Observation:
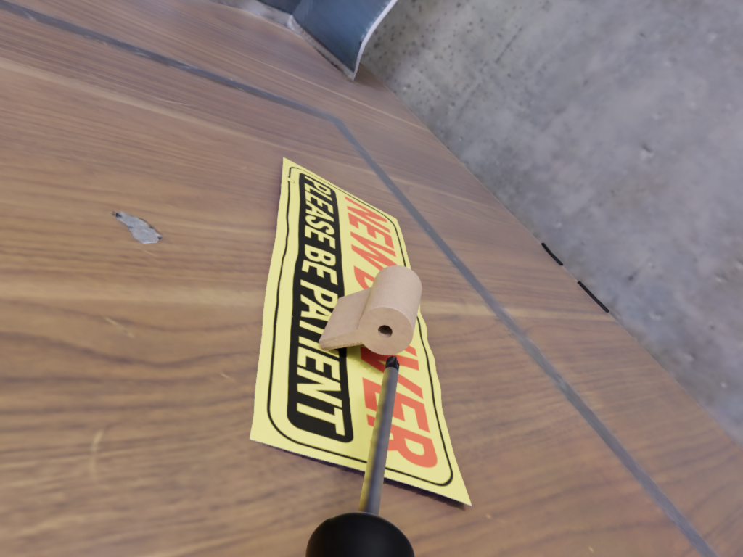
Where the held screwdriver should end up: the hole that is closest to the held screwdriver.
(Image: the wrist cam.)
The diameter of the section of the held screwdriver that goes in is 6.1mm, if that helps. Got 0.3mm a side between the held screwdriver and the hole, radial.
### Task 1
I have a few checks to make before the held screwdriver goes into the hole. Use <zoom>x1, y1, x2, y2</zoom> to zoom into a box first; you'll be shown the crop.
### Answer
<zoom>330, 300, 430, 400</zoom>
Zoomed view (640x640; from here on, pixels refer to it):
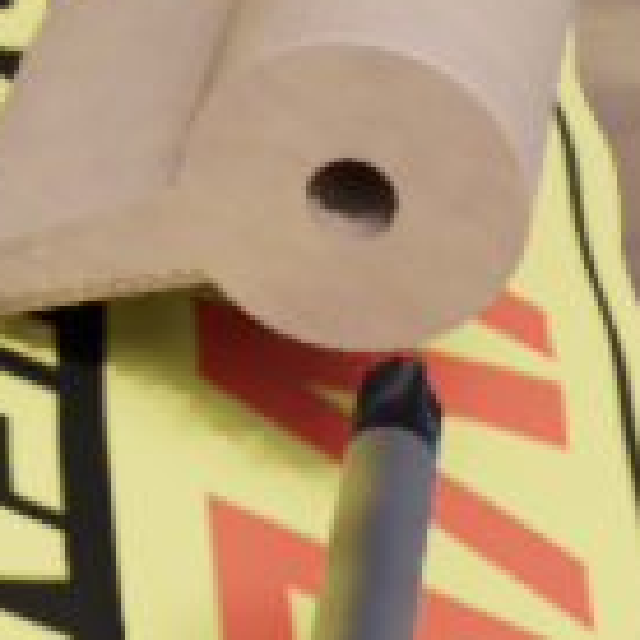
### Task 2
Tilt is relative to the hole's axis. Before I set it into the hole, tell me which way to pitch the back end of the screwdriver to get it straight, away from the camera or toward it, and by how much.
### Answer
Away from the camera by 4°
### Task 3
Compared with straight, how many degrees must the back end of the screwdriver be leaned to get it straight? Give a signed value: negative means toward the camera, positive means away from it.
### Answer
+4°
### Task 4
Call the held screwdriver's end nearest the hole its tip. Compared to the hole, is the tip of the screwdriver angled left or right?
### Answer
Left.
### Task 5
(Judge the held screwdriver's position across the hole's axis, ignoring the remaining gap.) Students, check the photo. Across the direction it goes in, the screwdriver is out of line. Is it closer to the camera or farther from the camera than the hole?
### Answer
Closer
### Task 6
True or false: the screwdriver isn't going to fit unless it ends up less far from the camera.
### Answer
False
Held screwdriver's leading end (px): [407, 360]
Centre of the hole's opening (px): [351, 200]
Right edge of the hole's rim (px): [396, 212]
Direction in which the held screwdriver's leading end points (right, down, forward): [0.12, -0.36, 0.93]
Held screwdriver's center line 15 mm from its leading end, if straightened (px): [377, 488]
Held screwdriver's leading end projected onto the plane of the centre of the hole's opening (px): [444, 203]
